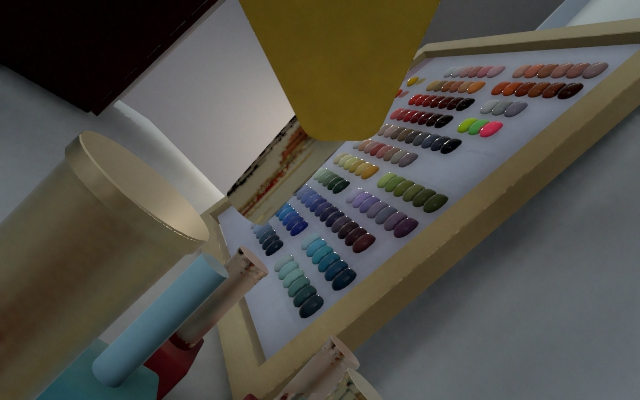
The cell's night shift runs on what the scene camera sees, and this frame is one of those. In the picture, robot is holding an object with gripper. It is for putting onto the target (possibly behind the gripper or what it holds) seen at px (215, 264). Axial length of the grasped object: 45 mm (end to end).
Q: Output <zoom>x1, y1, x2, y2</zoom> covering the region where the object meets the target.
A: <zoom>120, 90, 340, 310</zoom>
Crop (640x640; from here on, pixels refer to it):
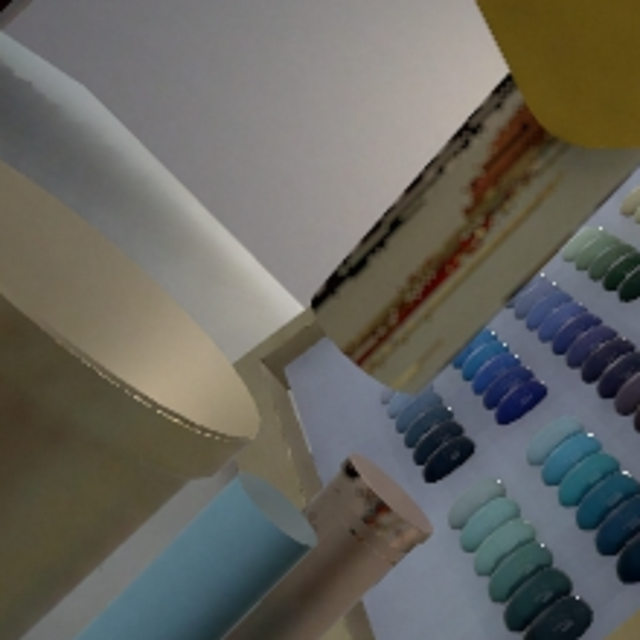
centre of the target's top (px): (278, 508)
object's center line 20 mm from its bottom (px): (526, 172)
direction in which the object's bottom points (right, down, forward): [-0.68, 0.70, 0.19]
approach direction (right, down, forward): [-0.70, 0.71, -0.06]
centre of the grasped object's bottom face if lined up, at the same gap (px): (410, 376)
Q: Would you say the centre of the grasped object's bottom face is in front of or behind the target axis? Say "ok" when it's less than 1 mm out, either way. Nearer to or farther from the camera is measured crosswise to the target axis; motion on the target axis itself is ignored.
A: in front
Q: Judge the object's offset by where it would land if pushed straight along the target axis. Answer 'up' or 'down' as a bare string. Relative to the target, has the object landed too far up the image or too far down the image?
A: up
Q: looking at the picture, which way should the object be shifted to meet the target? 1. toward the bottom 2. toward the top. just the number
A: 1
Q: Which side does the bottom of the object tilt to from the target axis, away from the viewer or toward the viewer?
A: away
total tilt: 14°
